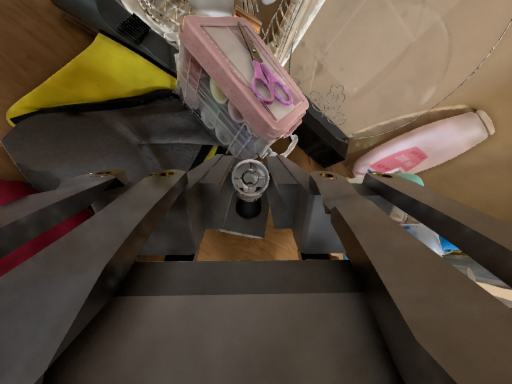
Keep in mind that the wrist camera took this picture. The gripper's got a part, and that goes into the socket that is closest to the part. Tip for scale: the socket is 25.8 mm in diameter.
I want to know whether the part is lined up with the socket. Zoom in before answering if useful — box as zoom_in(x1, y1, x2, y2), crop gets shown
zoom_in(210, 150, 310, 250)
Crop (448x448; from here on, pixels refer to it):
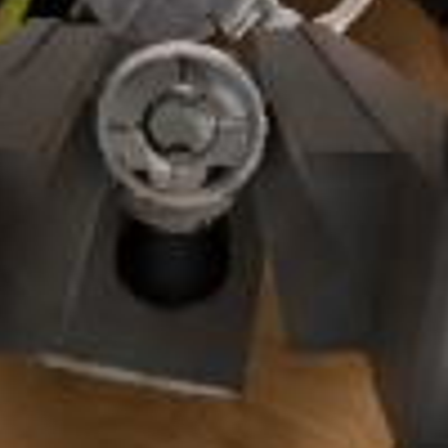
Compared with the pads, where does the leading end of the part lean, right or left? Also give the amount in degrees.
Left, 1°
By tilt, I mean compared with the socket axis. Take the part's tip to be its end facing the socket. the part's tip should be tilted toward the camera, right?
yes
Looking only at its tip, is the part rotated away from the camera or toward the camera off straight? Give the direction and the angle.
Away from the camera, 10°
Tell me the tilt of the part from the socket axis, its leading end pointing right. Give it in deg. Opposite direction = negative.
0
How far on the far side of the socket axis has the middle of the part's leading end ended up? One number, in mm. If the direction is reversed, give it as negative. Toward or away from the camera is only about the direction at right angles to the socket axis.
12
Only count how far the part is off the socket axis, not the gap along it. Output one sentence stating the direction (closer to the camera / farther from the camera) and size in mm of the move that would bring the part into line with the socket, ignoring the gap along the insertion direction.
Move it 12 mm closer to the camera.
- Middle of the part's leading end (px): [178, 166]
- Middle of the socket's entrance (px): [172, 245]
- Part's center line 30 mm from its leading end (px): [180, 128]
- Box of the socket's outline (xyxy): [109, 185, 235, 308]
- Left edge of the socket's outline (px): [109, 244]
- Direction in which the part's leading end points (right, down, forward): [-0.05, 0.15, 0.99]
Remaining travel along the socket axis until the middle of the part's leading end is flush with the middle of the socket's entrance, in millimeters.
Hard to tell when looking along the axis: roughly 12 to 27 mm. A side view would settle it.
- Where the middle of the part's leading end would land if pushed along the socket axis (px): [177, 190]
